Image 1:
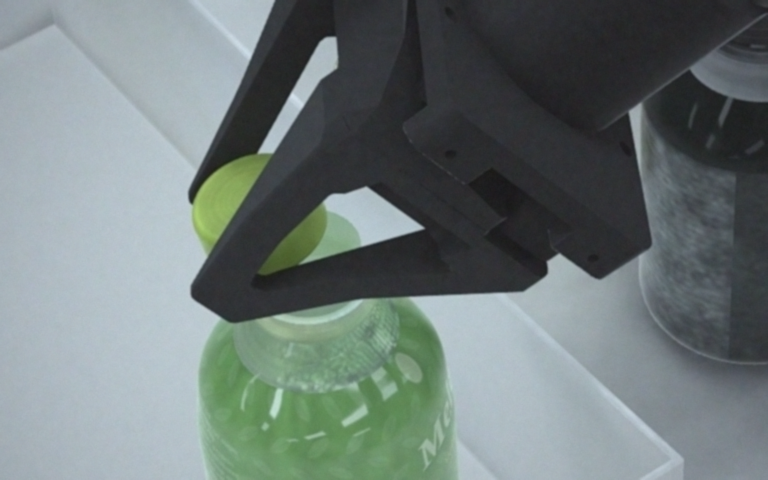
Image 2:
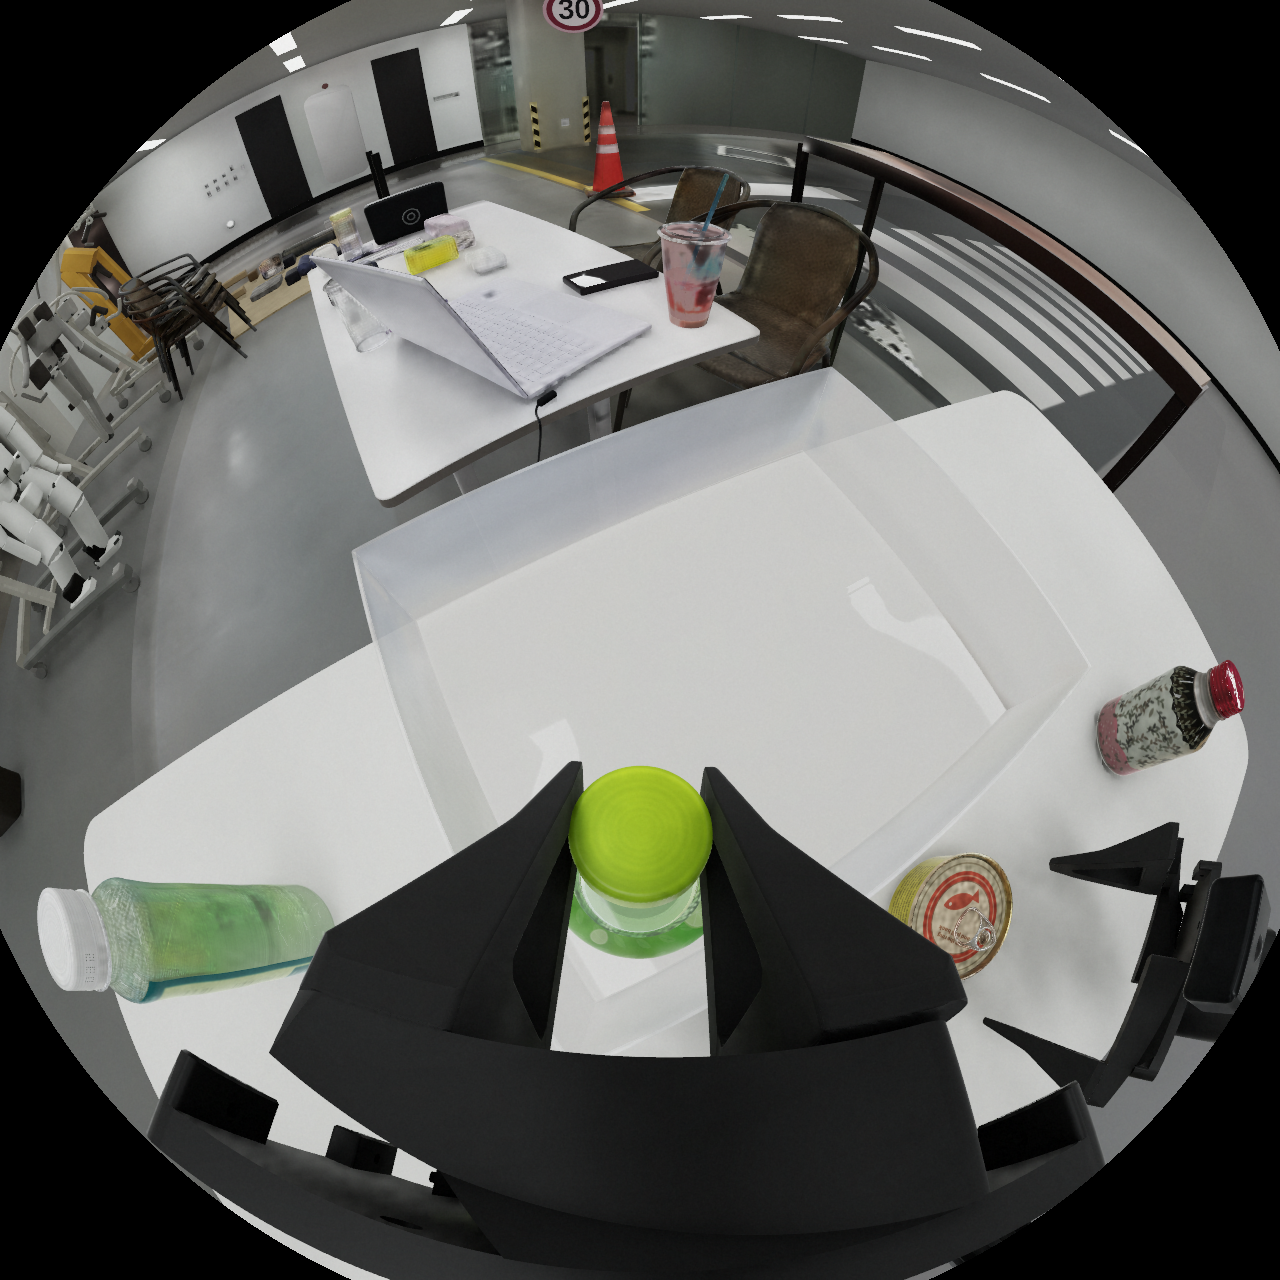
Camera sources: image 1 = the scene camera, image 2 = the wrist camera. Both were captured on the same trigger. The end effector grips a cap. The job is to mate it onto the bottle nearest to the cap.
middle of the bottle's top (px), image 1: (307, 248)
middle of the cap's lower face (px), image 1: (265, 230)
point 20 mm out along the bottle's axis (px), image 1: (300, 188)
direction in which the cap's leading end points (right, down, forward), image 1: [0.27, 0.65, 0.71]
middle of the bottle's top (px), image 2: (638, 879)
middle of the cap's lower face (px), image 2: (640, 842)
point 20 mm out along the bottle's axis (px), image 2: (638, 887)
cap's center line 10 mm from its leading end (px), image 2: (640, 832)
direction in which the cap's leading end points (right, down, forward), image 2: [-0.01, 0.59, 0.81]
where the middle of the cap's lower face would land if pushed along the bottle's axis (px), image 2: (640, 842)
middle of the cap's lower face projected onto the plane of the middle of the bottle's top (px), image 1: (268, 251)

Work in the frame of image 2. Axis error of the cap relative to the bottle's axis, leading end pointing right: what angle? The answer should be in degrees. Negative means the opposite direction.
-1
